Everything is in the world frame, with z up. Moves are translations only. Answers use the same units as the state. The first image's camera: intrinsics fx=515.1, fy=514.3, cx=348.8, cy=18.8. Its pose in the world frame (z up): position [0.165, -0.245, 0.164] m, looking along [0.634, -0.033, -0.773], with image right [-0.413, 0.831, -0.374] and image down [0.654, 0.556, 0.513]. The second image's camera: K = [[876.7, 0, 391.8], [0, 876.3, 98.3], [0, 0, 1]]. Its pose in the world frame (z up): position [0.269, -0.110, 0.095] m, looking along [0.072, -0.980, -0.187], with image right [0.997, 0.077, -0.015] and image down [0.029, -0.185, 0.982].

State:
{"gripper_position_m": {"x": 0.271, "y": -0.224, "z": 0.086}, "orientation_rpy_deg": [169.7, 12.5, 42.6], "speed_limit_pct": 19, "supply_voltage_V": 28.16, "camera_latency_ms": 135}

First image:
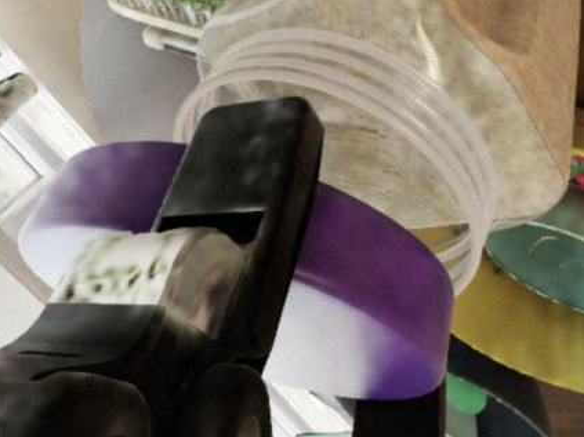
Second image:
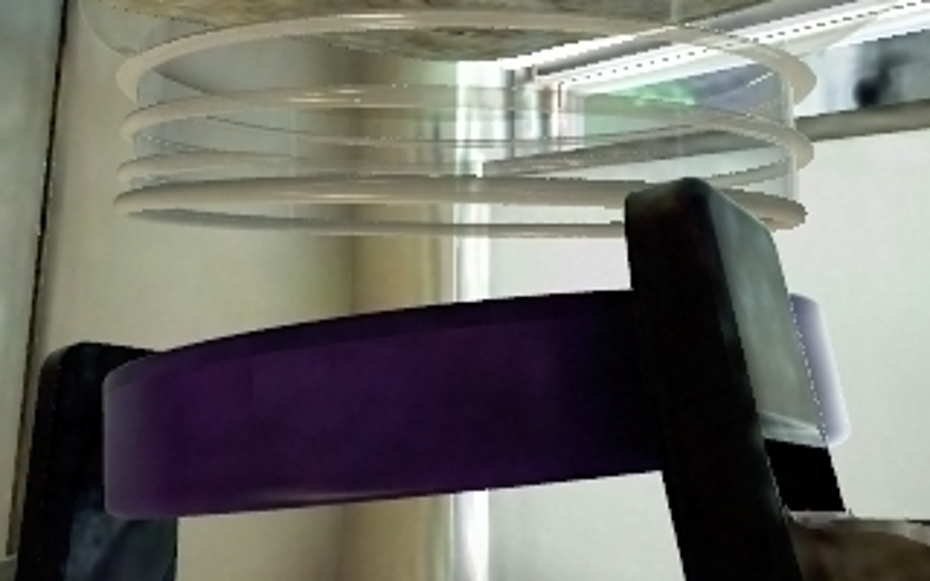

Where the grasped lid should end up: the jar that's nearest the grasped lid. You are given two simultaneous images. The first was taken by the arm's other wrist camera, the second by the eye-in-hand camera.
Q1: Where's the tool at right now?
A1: {"x": 0.271, "y": -0.224, "z": 0.086}

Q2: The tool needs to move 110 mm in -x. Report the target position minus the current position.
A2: {"x": -0.110, "y": 0.000, "z": 0.000}
